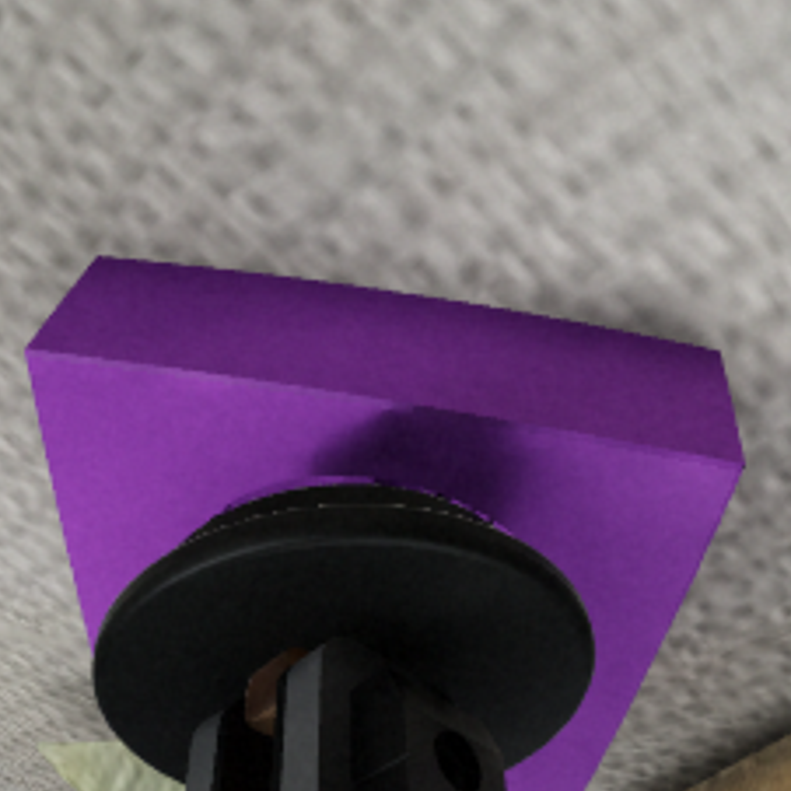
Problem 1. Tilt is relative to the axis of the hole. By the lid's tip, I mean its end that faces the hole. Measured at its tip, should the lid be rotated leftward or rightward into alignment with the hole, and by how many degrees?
Rightward, 14°

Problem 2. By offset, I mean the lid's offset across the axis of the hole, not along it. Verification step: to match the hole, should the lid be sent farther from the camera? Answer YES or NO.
YES

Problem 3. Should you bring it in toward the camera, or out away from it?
Out away from it

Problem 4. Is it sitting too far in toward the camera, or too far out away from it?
Too far in toward the camera
